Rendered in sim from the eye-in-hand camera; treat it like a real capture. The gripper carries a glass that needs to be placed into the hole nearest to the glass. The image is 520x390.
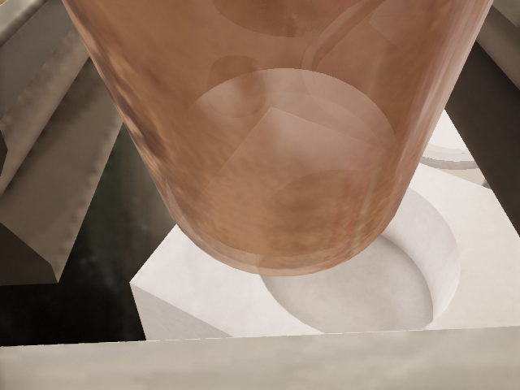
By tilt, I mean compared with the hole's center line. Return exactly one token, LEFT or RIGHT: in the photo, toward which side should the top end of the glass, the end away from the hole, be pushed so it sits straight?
RIGHT
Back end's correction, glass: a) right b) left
a
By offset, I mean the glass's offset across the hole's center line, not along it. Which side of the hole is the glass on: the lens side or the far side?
the lens side
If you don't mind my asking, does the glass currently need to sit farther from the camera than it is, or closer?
farther
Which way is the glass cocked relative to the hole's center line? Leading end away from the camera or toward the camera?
away
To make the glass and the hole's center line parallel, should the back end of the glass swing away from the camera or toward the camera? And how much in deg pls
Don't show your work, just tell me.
away, 8°
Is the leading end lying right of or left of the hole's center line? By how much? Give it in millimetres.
left, 20.6 mm
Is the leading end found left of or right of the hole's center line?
left
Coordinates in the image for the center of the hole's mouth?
(355, 245)
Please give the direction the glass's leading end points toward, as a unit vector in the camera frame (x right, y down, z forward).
[0.05, 0.54, 0.84]
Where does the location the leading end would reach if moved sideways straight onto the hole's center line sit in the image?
(381, 152)
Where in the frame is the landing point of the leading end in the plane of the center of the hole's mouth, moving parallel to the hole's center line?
(274, 263)
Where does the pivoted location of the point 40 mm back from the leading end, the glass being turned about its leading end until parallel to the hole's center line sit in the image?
(296, 4)
